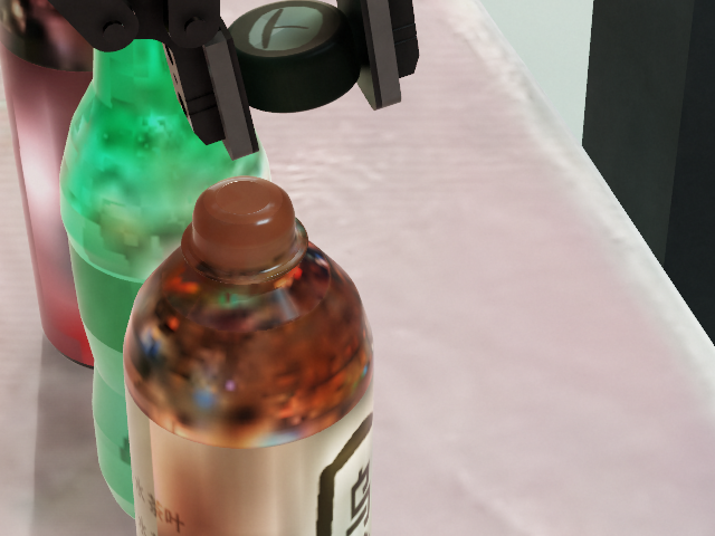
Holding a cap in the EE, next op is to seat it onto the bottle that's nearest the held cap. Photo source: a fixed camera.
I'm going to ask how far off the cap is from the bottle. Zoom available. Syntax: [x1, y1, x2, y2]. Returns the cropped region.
[100, 0, 410, 310]
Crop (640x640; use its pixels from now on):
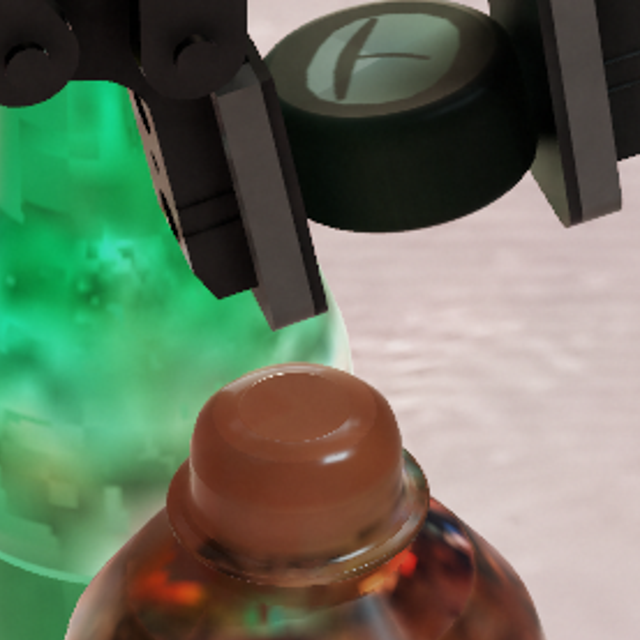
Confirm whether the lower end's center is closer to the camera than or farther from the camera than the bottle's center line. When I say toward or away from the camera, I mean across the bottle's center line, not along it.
closer
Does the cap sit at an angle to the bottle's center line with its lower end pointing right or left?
right
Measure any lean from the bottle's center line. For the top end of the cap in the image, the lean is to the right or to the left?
left
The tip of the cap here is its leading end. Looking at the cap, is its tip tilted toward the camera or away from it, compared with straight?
toward
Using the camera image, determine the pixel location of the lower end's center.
(409, 170)
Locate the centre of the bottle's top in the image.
(294, 406)
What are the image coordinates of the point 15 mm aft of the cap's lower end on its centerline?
(385, 61)
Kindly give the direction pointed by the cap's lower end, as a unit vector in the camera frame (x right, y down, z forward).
[0.17, 0.78, 0.60]
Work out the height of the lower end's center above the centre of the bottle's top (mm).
36.4 mm
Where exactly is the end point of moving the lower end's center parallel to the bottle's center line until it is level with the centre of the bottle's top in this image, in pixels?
(414, 415)
